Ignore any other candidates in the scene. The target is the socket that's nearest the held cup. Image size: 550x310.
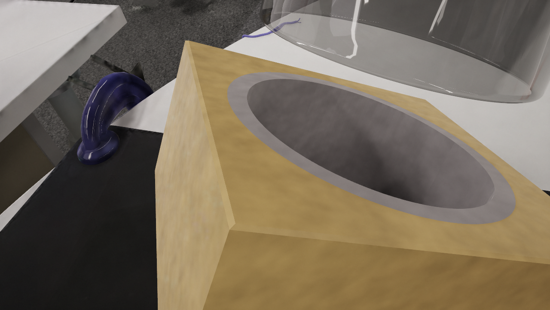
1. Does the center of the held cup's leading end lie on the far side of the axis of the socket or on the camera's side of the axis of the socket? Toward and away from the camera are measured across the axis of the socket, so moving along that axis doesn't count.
Camera's side
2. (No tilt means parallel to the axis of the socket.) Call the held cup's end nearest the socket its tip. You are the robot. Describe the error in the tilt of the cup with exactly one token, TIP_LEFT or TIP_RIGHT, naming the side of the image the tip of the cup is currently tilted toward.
TIP_RIGHT
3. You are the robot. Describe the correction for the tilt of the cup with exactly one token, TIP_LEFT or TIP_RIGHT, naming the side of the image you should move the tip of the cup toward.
TIP_LEFT
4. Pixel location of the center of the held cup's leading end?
(394, 50)
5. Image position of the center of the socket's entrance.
(369, 131)
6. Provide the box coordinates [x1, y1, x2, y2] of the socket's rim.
[247, 78, 494, 208]
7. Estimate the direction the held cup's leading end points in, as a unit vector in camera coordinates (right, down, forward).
[-0.22, 0.88, 0.43]
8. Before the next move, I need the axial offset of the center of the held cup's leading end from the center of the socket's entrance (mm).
26.5 mm
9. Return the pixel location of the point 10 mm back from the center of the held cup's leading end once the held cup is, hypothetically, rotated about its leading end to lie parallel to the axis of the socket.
(409, 14)
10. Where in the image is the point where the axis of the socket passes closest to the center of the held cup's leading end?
(405, 51)
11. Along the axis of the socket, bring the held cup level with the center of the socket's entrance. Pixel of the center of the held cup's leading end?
(358, 133)
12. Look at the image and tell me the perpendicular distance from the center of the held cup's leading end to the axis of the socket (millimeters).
6.2 mm
